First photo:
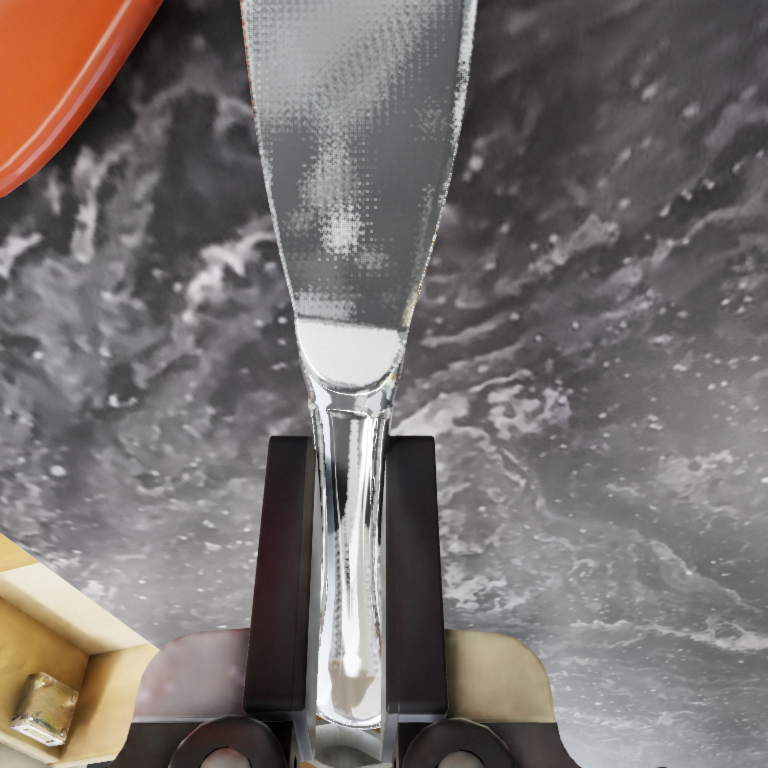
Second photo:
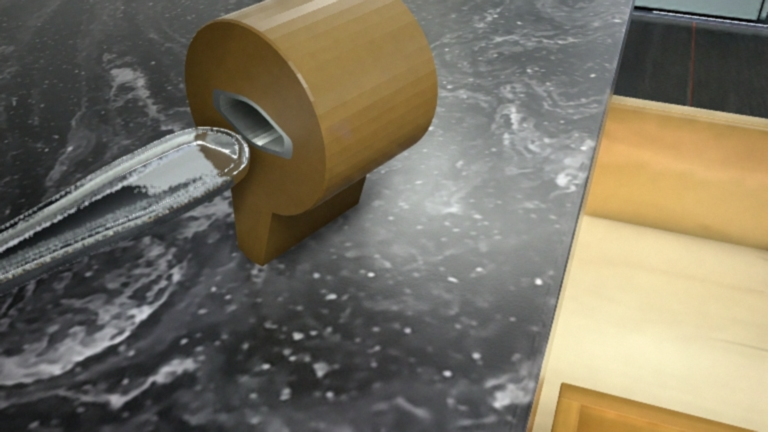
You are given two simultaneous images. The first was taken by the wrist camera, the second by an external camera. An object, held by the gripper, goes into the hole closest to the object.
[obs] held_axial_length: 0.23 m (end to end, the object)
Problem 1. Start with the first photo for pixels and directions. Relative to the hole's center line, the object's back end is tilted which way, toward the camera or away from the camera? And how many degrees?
0°
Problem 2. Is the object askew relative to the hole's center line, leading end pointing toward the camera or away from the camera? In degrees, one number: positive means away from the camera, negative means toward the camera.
0
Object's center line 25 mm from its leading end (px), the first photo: (350, 674)
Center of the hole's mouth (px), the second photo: (251, 123)
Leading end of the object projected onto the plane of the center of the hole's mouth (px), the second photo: (245, 138)
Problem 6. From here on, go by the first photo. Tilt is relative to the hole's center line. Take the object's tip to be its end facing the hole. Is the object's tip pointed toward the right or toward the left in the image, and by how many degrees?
Toward the left, 2°
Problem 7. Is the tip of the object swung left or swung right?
It's swung left.
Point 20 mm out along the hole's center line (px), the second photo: (178, 159)
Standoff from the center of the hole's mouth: 1.4 mm
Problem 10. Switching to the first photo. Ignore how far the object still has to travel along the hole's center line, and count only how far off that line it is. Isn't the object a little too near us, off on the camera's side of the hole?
No
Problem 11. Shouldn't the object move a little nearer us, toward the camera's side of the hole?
Yes
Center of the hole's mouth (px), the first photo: (340, 745)
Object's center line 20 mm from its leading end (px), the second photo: (167, 176)
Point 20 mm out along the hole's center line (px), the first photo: (335, 711)
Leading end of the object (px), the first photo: (351, 721)
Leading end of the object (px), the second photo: (240, 140)
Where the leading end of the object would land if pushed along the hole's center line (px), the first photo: (352, 723)
